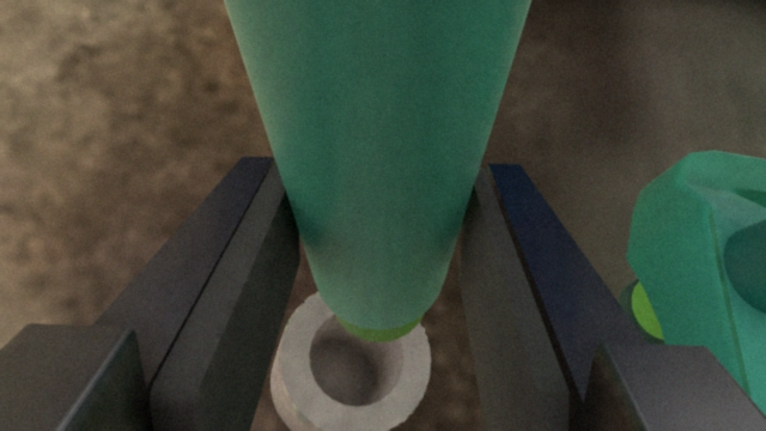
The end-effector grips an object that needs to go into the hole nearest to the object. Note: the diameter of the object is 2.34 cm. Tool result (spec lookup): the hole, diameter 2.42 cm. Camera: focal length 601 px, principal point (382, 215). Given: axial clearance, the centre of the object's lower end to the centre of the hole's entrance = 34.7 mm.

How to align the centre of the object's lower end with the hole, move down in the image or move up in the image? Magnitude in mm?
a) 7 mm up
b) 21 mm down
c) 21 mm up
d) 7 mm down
d
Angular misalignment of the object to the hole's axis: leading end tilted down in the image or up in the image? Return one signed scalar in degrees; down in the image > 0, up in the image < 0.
1
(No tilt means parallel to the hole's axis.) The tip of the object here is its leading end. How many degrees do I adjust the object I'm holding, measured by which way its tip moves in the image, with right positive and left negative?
-12°
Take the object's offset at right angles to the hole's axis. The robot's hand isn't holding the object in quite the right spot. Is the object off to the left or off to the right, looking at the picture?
It's off to the left.
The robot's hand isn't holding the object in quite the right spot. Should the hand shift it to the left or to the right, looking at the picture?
It should shift it to the right.
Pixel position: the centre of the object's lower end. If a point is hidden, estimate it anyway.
(379, 294)
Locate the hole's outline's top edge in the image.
(358, 309)
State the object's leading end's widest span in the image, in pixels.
98 px
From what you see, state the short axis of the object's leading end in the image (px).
94 px
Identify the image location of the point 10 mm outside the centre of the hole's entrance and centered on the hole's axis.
(364, 349)
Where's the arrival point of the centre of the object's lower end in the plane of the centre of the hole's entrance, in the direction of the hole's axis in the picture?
(351, 330)
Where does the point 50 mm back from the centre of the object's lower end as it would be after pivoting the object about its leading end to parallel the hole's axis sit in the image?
(460, 193)
